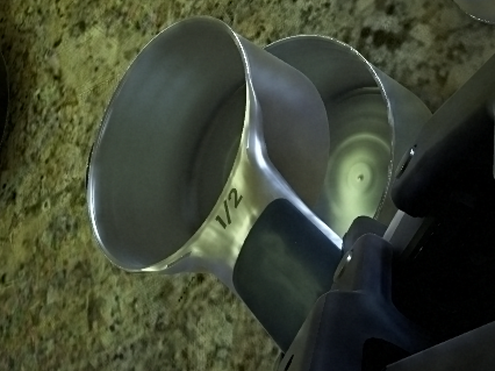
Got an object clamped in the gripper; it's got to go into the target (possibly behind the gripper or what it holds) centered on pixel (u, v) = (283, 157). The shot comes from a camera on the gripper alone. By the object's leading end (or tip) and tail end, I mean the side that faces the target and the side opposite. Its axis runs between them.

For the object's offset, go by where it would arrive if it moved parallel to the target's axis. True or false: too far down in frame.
True

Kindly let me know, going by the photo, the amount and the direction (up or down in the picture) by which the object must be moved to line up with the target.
Up, 5.0 mm

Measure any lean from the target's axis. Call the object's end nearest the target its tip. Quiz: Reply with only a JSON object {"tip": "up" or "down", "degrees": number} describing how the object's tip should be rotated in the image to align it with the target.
{"tip": "up", "degrees": 3}

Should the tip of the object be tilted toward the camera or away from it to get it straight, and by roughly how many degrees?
Away from the camera, 7°

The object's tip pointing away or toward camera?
toward

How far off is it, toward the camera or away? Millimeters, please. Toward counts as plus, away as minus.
+4.3 mm

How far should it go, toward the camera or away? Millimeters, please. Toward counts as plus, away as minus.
-4.3 mm
